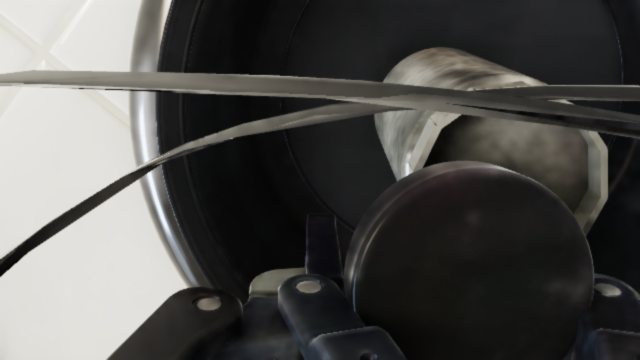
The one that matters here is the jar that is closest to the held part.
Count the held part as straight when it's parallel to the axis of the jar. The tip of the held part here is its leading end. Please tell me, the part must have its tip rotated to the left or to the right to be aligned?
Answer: To the right.
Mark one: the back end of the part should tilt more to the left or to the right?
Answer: left
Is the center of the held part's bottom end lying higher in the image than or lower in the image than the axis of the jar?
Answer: Lower
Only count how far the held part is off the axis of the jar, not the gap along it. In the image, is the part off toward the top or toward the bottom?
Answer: Bottom
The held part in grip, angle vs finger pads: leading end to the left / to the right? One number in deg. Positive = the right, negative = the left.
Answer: -3.2
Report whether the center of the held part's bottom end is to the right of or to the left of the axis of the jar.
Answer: Left
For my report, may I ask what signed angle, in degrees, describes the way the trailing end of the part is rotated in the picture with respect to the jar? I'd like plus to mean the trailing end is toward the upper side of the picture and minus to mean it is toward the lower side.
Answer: +6.7°
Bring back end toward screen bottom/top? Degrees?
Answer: Toward screen bottom, 6.7°
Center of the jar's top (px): (511, 184)
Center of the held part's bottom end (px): (457, 274)
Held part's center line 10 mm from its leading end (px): (474, 291)
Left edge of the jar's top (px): (412, 184)
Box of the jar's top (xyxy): [413, 86, 608, 275]
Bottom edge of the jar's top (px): (503, 275)
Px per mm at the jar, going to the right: 5.1
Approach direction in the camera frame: [0.00, -0.27, 0.96]
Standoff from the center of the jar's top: 6.3 mm
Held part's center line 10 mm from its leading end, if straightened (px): (468, 297)
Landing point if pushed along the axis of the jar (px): (451, 261)
